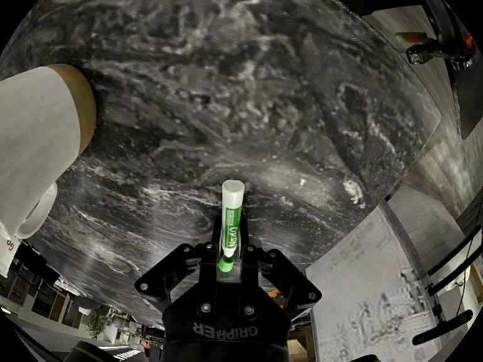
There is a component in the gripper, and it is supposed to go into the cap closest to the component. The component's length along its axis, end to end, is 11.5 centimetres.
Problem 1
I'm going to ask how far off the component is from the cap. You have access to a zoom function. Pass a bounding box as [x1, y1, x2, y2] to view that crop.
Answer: [170, 190, 270, 290]
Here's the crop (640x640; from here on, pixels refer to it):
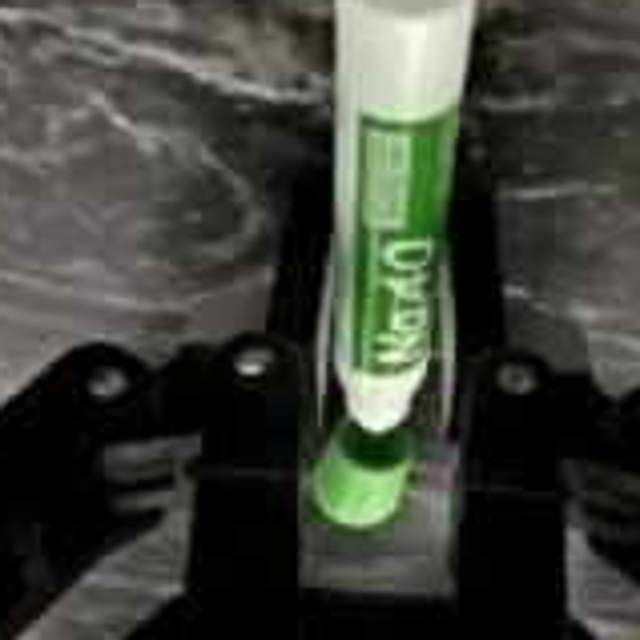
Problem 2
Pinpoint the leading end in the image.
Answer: [375, 435]
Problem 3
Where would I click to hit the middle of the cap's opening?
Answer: [375, 438]
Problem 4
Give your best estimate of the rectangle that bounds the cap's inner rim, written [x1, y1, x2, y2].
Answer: [343, 411, 407, 467]
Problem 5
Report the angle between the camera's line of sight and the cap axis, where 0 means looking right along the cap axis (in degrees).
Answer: 30°
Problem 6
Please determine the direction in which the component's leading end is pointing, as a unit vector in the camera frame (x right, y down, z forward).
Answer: [-0.09, 0.80, 0.60]
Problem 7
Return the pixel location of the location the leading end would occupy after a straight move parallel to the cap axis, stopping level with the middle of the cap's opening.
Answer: [375, 436]
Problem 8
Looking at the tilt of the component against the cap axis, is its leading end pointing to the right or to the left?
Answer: right
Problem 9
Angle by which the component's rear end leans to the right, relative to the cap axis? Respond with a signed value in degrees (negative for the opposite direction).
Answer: -8
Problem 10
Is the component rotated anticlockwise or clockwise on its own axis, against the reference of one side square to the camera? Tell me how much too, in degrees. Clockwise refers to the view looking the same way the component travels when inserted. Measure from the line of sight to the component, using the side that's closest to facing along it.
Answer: Can't tell exactly from this view: somewhere between 28° clockwise and 3° anticlockwise. A closer look or another angle would help.
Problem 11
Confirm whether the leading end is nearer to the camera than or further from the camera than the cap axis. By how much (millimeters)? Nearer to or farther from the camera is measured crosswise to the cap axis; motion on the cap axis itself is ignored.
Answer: further, 0.5 mm
